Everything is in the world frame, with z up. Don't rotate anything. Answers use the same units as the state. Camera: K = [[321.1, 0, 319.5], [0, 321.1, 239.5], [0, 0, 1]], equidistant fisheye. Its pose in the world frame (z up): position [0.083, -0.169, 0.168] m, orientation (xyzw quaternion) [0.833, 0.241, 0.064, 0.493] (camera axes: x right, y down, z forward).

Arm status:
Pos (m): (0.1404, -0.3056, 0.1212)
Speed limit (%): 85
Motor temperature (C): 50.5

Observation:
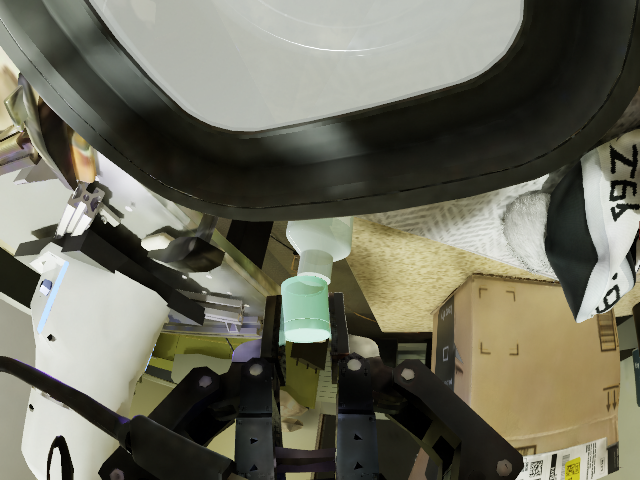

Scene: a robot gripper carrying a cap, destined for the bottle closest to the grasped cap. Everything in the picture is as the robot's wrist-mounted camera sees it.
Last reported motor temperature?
50.5 C
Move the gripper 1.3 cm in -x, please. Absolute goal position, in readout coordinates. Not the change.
(0.1274, -0.3056, 0.1212)
